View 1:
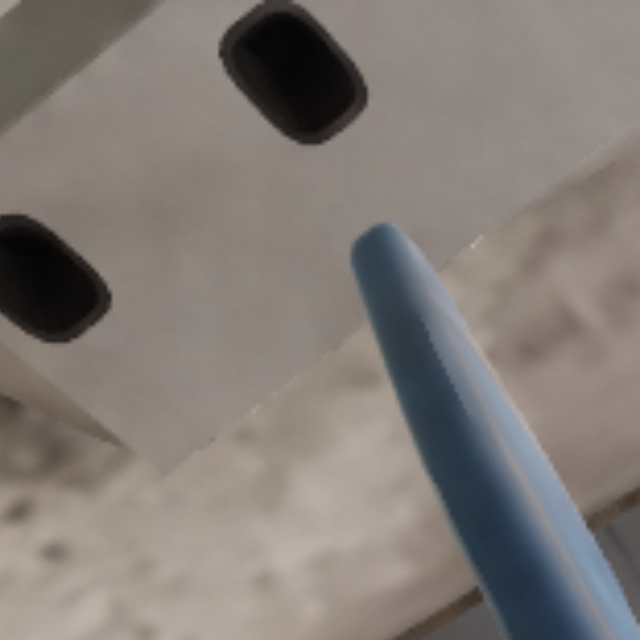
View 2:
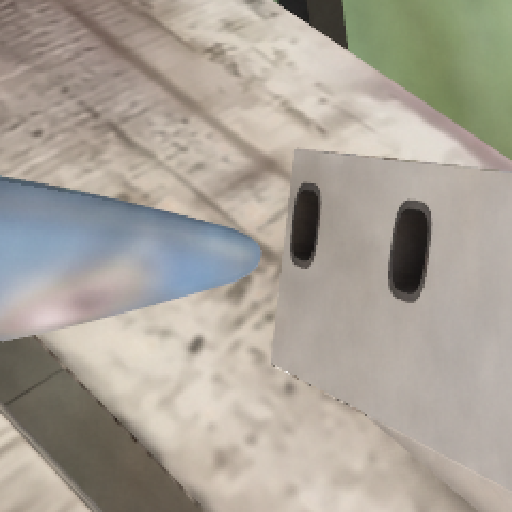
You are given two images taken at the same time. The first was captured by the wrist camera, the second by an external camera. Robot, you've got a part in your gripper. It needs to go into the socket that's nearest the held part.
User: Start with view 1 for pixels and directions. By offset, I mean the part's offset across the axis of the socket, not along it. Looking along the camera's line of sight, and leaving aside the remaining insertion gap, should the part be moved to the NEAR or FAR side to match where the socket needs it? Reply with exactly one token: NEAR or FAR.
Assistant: NEAR

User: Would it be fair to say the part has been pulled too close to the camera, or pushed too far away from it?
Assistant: pushed

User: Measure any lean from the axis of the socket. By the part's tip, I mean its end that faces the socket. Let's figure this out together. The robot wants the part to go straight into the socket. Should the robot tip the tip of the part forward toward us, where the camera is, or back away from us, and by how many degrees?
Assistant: Back away from us, 3 degrees.

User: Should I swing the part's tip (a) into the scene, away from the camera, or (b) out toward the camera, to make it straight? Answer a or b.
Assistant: a

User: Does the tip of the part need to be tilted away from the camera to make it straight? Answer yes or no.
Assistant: yes
